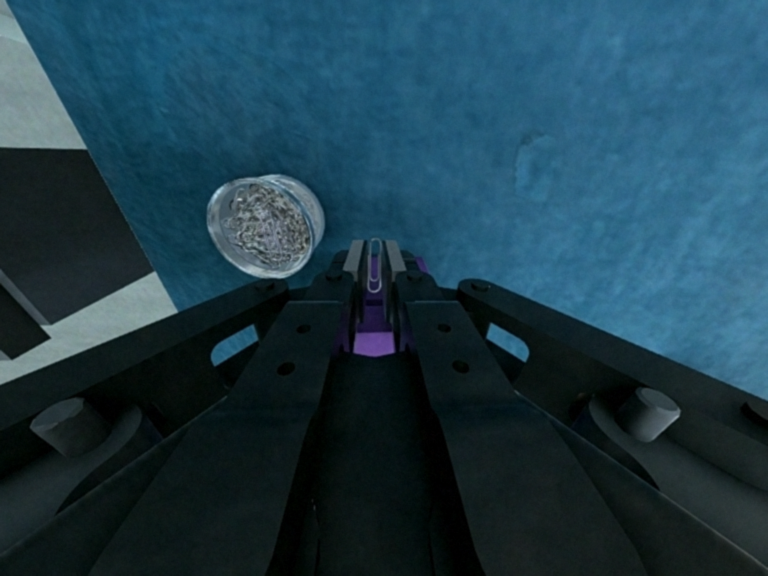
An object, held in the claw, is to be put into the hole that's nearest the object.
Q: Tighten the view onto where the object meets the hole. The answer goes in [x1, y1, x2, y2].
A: [330, 220, 430, 320]
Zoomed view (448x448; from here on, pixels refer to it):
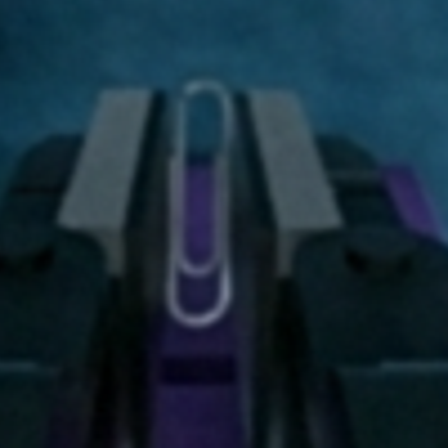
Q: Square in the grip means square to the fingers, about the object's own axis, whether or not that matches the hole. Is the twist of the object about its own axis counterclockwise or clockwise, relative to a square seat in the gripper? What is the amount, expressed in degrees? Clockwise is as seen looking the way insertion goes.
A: Hard to tell from this view: somewhere between 3° counterclockwise and 34° counterclockwise. I'd look again from closer, or from another side.
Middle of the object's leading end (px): [198, 324]
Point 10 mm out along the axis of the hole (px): [182, 299]
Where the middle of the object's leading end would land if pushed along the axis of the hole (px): [199, 369]
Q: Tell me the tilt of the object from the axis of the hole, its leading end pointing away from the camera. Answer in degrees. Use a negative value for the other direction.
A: -9
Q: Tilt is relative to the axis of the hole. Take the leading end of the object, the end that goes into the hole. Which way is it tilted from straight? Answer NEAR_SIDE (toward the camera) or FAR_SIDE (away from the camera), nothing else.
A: NEAR_SIDE
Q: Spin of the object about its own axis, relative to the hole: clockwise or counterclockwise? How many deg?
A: Hard to tell from this view: somewhere between 1° counterclockwise and 32° counterclockwise. I'd look again from closer, or from another side.
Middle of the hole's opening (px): [184, 370]
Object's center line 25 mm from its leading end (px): [199, 115]
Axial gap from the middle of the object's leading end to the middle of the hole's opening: 6.4 mm
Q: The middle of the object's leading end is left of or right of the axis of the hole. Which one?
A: Right
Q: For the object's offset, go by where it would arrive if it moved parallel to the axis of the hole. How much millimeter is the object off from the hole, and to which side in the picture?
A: 1.9 mm to the right
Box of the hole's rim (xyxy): [129, 355, 238, 386]
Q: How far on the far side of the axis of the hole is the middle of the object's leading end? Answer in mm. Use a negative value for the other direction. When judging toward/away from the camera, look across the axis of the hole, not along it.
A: 0.2
